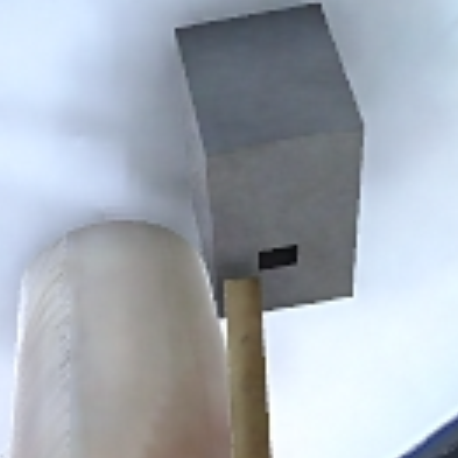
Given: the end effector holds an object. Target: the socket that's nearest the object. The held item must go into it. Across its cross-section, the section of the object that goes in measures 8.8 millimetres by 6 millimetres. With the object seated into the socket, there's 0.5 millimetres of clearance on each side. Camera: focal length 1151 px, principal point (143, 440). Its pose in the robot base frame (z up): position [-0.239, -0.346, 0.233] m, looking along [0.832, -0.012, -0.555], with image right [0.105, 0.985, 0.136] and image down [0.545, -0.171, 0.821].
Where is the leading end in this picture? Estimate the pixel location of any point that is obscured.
(242, 286)
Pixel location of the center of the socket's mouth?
(278, 257)
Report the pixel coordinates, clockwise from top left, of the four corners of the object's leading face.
(224, 279), (259, 277), (260, 293), (225, 295)
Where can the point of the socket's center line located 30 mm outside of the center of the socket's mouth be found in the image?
(304, 353)
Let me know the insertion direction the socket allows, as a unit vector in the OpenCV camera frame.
[-0.14, -0.82, 0.56]
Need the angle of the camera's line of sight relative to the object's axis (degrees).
49.2
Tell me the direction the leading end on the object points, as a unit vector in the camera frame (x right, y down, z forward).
[0.00, -0.84, 0.55]
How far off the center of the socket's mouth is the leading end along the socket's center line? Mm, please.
5 mm
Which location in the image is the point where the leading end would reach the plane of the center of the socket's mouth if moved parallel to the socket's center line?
(238, 270)
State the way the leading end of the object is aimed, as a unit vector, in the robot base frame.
[0.00, 0.14, -0.99]
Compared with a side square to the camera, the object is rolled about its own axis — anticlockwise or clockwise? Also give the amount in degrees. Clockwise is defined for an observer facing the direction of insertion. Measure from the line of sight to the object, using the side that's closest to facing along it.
Unclear from this view: somewhere between 17.0° clockwise and 17.0° anticlockwise. A closer look or another angle would help.
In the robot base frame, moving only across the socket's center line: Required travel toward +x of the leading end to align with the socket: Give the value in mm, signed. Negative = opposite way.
-2
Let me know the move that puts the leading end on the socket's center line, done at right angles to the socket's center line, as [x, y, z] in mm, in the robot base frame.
[-2.2, 9.9, 0.0]
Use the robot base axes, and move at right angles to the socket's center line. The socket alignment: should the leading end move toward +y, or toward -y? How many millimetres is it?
10 mm +y
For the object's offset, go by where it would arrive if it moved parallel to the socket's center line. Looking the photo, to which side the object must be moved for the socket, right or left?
Right
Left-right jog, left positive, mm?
-10 mm
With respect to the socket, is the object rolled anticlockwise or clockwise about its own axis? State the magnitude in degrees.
Unclear from this view: somewhere between 27.0° clockwise and 7.0° anticlockwise. A closer look or another angle would help.
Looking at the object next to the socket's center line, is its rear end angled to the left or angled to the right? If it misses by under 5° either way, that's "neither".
left
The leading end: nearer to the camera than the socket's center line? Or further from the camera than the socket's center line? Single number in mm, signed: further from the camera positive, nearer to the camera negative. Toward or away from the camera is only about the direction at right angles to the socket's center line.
1
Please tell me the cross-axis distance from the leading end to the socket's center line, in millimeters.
10
